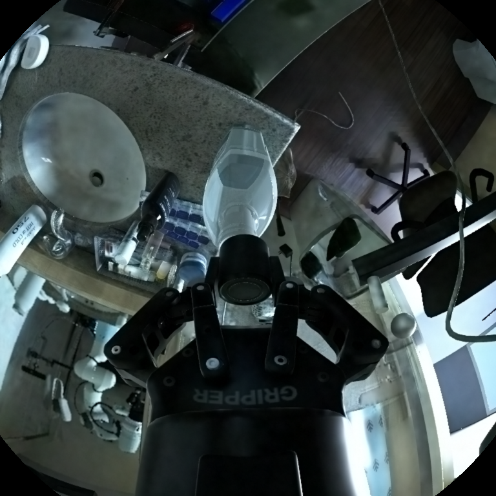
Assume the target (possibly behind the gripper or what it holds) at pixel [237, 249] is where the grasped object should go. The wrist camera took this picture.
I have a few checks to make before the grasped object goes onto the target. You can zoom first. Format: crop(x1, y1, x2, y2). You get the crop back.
crop(180, 210, 290, 320)
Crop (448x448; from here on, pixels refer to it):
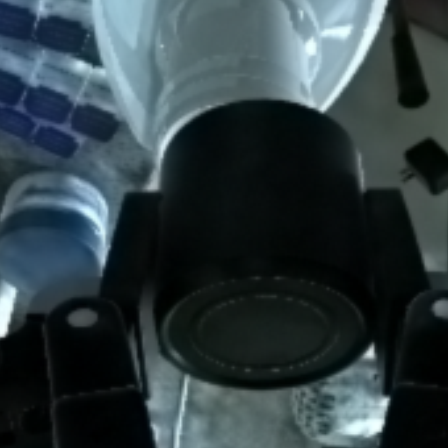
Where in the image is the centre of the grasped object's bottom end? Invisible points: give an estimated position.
(260, 171)
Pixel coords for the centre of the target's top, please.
(234, 161)
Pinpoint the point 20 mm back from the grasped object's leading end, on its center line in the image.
(262, 247)
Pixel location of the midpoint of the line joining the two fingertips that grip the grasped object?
(261, 228)
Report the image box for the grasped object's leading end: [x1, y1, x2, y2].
[160, 97, 360, 235]
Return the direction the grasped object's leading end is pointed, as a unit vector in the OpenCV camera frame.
[-0.02, -0.71, 0.71]
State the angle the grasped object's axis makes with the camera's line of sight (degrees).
46
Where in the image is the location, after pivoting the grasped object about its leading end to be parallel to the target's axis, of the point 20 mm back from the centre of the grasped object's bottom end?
(261, 245)
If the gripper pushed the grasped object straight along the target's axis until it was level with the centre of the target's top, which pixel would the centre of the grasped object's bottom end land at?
(260, 155)
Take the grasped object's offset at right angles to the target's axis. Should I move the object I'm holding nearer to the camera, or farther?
I should move it farther.
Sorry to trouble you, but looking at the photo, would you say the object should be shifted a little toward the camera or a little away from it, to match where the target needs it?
away
